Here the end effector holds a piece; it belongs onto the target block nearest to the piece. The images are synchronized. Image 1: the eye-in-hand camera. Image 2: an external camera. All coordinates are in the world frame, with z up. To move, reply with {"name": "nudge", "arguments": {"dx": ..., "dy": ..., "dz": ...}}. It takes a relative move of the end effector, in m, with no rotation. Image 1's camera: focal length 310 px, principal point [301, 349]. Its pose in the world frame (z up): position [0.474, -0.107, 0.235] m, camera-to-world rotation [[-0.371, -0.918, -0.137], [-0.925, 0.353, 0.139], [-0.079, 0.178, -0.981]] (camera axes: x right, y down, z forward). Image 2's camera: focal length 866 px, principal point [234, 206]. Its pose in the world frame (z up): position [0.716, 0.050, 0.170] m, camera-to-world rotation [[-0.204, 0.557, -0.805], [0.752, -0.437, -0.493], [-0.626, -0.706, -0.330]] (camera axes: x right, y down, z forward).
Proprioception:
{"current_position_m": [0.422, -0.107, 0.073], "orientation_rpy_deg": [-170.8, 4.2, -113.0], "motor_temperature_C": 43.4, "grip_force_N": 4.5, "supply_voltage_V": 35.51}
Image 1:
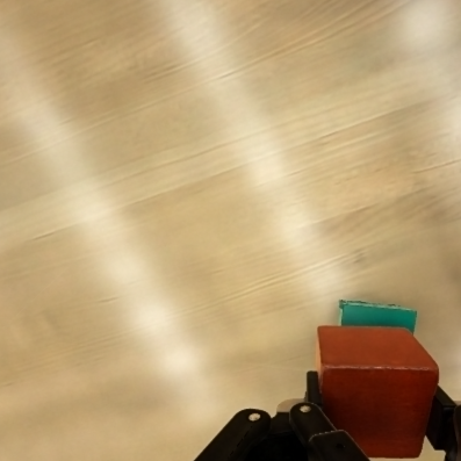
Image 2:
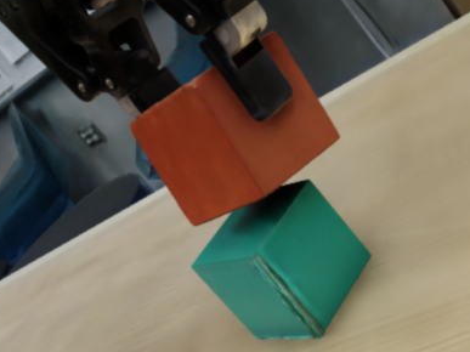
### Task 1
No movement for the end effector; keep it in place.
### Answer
{"name": "nudge", "arguments": {"dx": 0.000, "dy": 0.000, "dz": 0.000}}
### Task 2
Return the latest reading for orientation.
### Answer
[-170.8, 4.2, -113.0]
